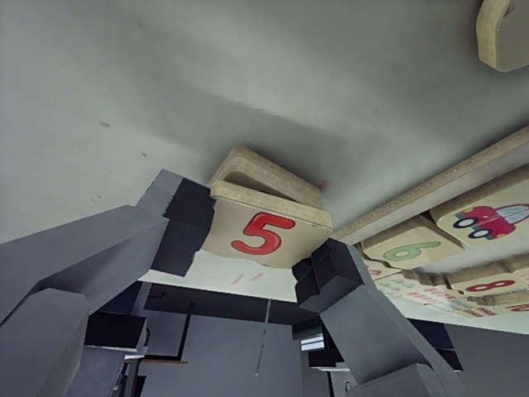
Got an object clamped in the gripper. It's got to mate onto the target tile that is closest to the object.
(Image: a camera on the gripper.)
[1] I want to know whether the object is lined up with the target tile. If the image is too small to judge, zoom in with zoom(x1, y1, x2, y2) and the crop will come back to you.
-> zoom(160, 110, 380, 330)
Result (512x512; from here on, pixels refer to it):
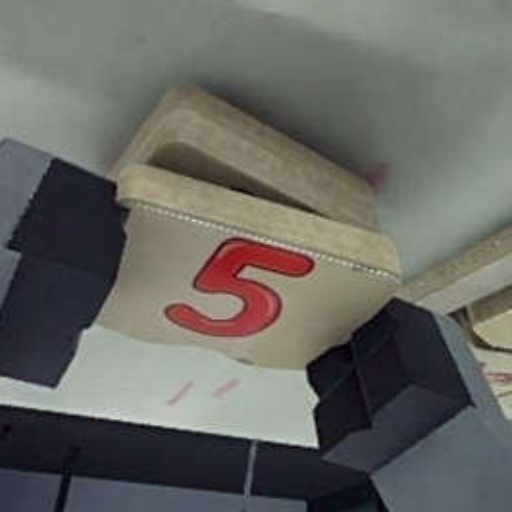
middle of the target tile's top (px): (230, 251)
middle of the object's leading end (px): (233, 269)
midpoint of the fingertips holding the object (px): (232, 266)
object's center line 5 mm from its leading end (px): (231, 300)
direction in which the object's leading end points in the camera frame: [0.05, -0.70, 0.71]
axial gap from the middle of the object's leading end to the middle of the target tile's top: 3.0 mm
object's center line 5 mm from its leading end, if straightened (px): (231, 302)
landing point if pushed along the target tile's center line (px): (234, 251)
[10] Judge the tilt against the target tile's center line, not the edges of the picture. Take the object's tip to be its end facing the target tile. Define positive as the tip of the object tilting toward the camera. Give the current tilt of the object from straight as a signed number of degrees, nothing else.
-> -5
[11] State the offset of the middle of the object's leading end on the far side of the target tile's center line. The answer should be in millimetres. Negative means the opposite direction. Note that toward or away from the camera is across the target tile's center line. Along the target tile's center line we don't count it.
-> 0.0
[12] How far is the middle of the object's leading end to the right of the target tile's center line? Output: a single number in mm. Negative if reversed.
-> 0.5
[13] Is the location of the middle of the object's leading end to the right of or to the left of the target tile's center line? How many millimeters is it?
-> right, 0.5 mm
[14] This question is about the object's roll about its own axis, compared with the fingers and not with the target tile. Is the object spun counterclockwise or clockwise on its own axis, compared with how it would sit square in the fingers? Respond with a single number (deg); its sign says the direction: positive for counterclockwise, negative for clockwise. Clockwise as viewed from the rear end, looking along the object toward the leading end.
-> 9
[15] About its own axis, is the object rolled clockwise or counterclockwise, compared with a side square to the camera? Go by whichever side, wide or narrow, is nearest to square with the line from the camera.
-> clockwise
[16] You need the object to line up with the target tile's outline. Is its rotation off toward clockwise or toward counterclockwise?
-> It's off toward counterclockwise.
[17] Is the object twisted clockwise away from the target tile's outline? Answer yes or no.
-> No
